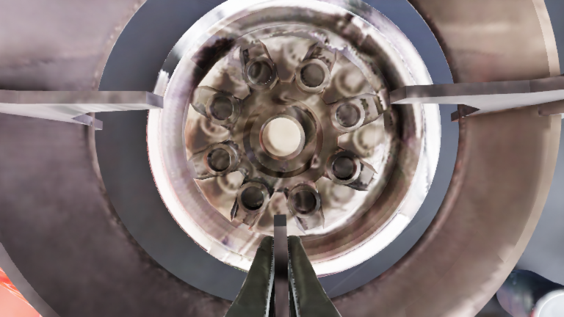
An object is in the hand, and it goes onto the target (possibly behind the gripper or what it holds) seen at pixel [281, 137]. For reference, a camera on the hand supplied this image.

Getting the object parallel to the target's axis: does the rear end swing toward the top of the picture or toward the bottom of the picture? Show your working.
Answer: Leading end at (278, 122)
50 mm back along its center line: (276, 93)
If it were straight, that would be at (268, 105)
The difference has a component of 12.4 px toward the top of the picture
At about 2.72 px/mm, that's 12.4 / 2.72 = 4.6 mm
Its rear end leans asin(4.6 / 50) = 5° that way, so its leading end points toward the bottom of the picture
=> down

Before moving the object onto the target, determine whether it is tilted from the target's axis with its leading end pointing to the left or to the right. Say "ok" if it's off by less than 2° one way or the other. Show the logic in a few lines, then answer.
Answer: Leading end at (278, 122)
50 mm back along its center line: (276, 93)
If it were straight, that would be at (268, 105)
The difference has a component of 8.9 px to the right
At about 2.69 px/mm, that's 8.9 / 2.69 = 3.3 mm
Its rear end leans asin(3.3 / 50) = 4° that way, so its leading end points to the left
=> left

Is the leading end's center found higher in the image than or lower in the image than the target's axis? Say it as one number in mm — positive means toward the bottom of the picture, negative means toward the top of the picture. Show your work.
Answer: Leading end at (278, 122), target at (281, 137)
Gap along the axis ≈ 18.9 mm
Pushed straight on, it lands at (280, 125)
Its miss has a component of 11.4 px toward the top of the picture
Scale that way ≈ 1.48 px/mm
Offset = 11.4 / 1.48 = 7.7 mm
=> -7.7
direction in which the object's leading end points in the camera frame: [-0.01, 0.05, 1.00]
